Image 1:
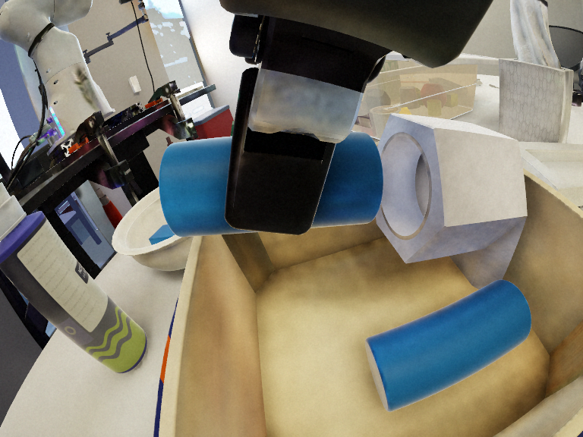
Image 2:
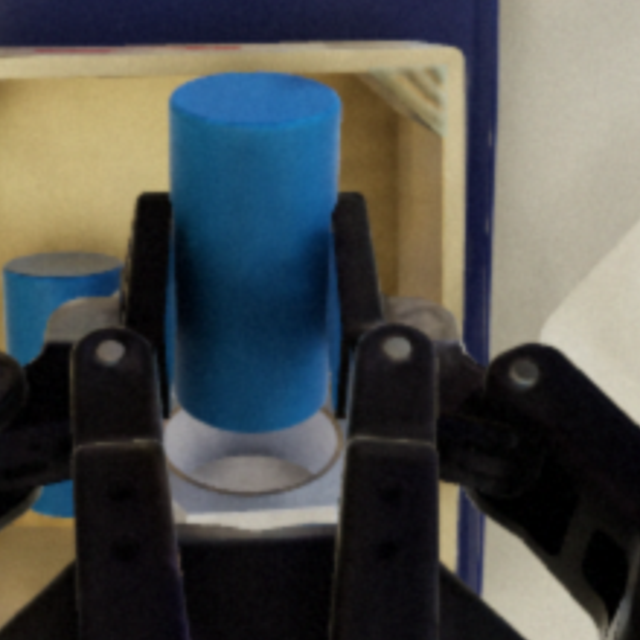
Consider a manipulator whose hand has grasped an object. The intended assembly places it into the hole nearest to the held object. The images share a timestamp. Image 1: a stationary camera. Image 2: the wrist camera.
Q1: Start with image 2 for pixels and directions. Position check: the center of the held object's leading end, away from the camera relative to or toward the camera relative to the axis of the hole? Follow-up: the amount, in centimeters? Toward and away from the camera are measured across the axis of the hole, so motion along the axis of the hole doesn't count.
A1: 0.4 cm toward

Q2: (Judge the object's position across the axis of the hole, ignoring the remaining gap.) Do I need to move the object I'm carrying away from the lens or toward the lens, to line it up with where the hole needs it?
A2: I need to move it away from the lens.

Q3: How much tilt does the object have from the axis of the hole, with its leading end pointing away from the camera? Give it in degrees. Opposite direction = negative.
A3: 0

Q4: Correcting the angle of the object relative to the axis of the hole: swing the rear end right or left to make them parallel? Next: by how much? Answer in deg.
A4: 1 deg left
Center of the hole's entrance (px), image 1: (400,186)
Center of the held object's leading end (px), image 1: (365,177)
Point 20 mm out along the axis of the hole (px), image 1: (346,188)
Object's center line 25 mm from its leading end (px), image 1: (287,181)
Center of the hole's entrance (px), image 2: (250,438)
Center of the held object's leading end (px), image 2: (250,391)
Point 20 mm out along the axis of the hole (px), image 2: (250,355)
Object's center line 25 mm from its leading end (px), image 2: (252,277)
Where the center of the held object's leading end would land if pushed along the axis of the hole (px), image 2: (250,448)
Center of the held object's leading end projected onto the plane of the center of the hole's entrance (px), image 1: (401,176)
